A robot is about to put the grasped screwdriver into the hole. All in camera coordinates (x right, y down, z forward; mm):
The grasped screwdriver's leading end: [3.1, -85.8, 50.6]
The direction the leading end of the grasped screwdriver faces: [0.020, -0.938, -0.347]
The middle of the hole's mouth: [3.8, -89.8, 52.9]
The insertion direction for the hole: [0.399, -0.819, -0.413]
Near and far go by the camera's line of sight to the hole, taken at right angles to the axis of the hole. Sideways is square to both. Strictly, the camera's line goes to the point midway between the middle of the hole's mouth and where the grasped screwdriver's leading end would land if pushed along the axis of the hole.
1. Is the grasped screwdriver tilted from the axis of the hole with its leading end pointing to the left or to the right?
left
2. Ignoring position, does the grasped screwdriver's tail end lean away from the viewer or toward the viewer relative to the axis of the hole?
toward
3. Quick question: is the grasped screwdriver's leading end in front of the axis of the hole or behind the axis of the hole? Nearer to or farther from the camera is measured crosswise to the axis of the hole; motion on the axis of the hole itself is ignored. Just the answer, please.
in front
